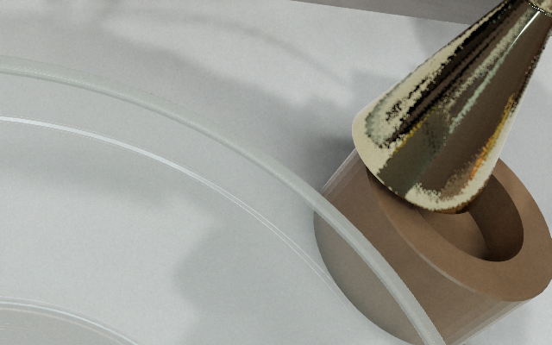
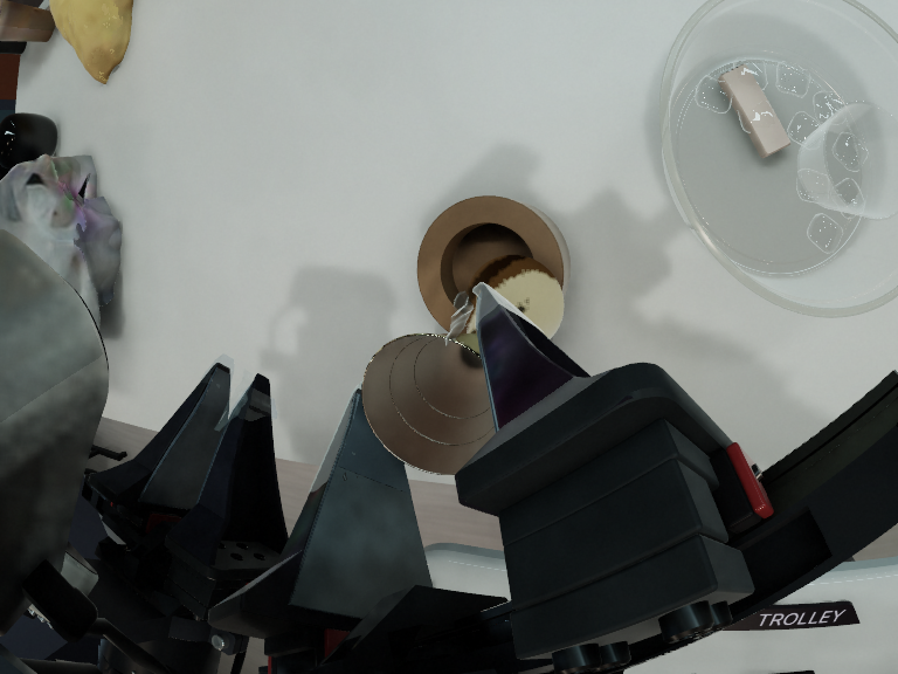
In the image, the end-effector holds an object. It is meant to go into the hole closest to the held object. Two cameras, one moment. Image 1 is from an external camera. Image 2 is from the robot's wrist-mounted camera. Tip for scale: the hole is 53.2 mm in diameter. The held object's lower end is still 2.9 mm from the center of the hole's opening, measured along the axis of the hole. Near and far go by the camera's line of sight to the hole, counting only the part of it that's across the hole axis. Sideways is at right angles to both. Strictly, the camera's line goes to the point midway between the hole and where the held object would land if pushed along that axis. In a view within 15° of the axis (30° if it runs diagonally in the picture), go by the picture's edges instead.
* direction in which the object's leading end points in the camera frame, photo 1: [-0.38, 0.66, 0.65]
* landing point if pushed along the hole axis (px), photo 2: (515, 303)
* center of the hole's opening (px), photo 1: (463, 197)
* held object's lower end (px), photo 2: (514, 304)
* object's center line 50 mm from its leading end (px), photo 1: (505, 44)
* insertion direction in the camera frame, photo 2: [0.35, -0.23, 0.91]
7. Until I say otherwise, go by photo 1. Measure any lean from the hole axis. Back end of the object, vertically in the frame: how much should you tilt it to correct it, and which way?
4°, down
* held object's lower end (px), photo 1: (417, 156)
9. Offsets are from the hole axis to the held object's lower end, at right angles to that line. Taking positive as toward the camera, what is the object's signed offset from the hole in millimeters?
+6.1 mm
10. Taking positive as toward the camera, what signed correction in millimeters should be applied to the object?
-6.1 mm
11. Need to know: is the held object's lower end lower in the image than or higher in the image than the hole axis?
higher
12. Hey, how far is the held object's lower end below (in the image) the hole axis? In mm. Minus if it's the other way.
-21.4
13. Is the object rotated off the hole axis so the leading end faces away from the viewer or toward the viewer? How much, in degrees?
0°
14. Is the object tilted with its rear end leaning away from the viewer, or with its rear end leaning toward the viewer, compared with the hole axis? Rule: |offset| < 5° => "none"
none
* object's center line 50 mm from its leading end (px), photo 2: (492, 331)
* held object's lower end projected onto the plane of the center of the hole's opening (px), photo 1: (412, 161)
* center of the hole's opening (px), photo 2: (486, 272)
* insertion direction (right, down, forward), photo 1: [-0.44, 0.61, 0.66]
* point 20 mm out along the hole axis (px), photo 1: (501, 162)
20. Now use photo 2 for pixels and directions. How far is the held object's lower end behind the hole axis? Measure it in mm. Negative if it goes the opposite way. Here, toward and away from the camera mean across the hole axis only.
-5.9
